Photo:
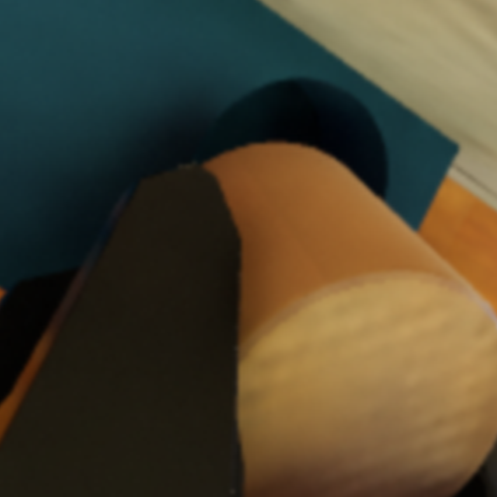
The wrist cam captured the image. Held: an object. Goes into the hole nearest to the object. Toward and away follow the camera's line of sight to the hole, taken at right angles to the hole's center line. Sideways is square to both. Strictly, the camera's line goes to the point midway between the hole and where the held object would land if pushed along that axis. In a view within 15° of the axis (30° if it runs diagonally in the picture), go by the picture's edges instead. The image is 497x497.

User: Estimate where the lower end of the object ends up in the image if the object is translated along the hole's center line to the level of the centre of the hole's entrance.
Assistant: (243, 237)
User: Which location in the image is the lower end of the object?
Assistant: (261, 253)
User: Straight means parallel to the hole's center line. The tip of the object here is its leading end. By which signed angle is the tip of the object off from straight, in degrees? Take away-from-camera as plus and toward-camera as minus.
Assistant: +3°
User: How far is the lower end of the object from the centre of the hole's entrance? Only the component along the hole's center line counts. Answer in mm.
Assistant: 5.4 mm
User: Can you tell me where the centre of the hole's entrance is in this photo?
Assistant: (292, 191)
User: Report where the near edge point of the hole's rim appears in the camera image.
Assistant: (209, 128)
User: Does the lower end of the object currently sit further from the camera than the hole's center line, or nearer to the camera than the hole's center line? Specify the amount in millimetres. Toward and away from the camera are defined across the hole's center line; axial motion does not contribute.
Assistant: nearer, 2.1 mm
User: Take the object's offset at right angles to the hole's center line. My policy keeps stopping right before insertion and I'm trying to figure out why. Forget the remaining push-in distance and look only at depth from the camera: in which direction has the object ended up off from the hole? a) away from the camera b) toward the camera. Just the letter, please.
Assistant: b
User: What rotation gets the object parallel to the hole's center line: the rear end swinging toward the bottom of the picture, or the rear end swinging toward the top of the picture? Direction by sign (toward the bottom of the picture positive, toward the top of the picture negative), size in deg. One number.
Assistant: -10
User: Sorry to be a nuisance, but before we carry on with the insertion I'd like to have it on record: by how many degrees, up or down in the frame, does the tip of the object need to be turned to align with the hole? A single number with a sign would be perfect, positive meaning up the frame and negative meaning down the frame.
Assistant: -10°
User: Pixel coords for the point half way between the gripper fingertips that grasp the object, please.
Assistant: (283, 298)
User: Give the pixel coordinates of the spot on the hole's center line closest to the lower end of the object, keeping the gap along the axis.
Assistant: (313, 204)
